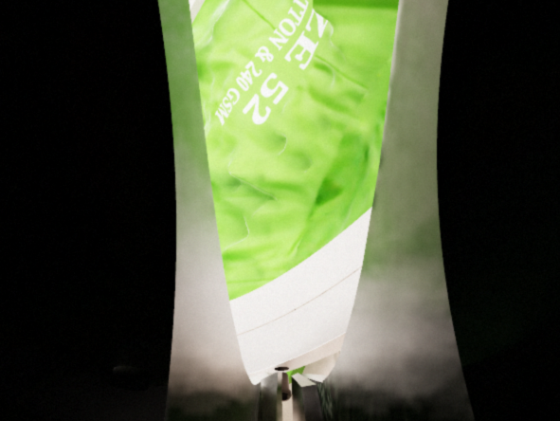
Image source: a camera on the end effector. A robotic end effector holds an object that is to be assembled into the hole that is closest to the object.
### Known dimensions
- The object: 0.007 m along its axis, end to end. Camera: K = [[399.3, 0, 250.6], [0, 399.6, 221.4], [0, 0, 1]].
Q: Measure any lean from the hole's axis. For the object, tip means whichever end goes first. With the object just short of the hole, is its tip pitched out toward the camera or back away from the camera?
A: Back away from the camera
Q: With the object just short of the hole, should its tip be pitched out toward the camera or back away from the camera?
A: Out toward the camera
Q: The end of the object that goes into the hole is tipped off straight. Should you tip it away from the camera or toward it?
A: toward
